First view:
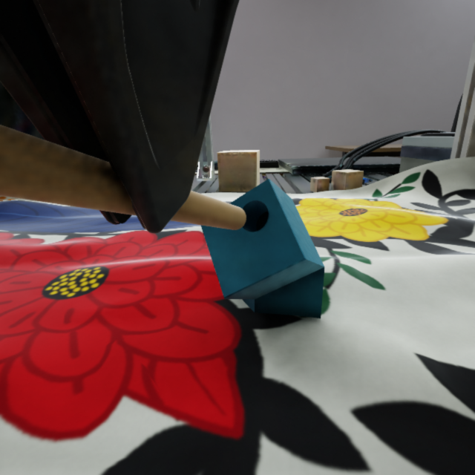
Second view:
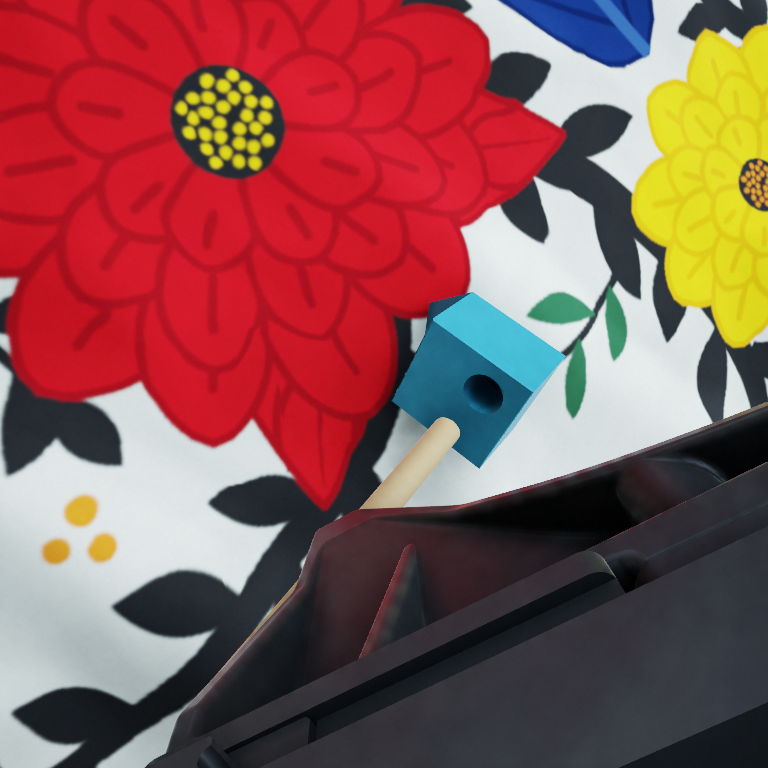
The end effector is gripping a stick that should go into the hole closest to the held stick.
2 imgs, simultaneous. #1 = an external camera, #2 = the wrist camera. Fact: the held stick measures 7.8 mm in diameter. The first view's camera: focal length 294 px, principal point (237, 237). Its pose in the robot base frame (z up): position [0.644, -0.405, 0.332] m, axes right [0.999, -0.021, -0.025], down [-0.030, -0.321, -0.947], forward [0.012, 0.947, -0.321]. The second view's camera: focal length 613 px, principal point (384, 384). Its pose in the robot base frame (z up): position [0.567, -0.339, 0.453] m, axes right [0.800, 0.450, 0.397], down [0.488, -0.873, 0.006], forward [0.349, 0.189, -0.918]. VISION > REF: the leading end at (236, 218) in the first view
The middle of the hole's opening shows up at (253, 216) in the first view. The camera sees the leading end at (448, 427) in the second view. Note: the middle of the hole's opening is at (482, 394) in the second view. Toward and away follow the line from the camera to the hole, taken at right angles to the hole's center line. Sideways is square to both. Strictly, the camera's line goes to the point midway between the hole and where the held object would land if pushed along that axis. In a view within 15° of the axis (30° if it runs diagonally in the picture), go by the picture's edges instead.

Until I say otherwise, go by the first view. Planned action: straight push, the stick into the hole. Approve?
Not yet. Swing the stick's tail end 4° toward the top of the picture and 11° to the far side, pivoting on its leading end. Shift the stick 3.6 mm toward the top of the picture and 3.4 mm to the far side. Then push it straight in.
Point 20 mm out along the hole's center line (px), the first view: (225, 200)
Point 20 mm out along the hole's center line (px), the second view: (450, 425)
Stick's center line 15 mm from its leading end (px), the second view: (419, 462)
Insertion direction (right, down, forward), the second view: [0.55, -0.40, 0.74]
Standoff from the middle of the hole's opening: 15.2 mm
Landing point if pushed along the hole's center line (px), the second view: (473, 404)
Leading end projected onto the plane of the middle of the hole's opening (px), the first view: (256, 228)
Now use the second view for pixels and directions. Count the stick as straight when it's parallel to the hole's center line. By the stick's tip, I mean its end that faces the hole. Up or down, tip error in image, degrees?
Up 5°
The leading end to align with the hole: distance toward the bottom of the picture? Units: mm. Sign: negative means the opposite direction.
-0.1
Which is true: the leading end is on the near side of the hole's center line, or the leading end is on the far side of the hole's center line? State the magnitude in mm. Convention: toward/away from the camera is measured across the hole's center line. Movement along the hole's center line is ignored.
5.0 mm to the far side
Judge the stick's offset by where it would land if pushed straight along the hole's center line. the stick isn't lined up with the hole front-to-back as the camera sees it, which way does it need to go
forward, toward the camera
